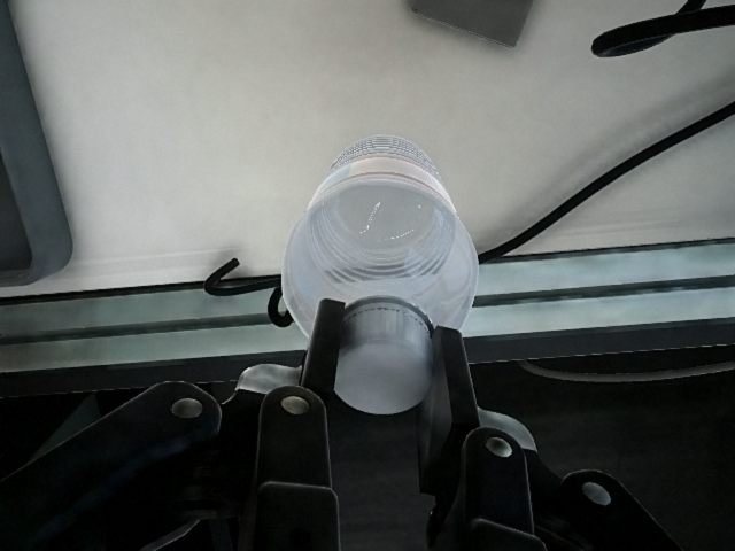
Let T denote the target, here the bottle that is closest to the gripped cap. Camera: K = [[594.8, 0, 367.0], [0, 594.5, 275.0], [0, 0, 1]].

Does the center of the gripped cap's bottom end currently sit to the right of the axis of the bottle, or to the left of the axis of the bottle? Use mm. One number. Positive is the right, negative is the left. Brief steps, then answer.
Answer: Leading end at (383,336), bottle at (377,317)
Gap along the axis ≈ 12.1 mm
Pushed straight on, it lands at (383,317)
Its miss has a component of 5.7 px to the right
Scale that way ≈ 3.52 px/mm
Offset = 5.7 / 3.52 = 1.6 mm
Answer: +1.6
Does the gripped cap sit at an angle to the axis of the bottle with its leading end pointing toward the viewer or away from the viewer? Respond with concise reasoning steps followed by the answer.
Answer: If it were straight, the gripped cap would be seen about 25° from end-on
It's seen about 40° from end-on
Its back end leans 40 - 25 = 15° away from the viewer, so its leading end points toward the viewer
Answer: toward
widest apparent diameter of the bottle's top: 83 px
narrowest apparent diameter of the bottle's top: 76 px
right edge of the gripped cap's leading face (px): (435,338)
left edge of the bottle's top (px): (335,316)
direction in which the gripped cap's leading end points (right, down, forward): [0.05, -0.56, 0.83]
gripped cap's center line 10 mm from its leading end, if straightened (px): (382,353)
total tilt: 15 degrees
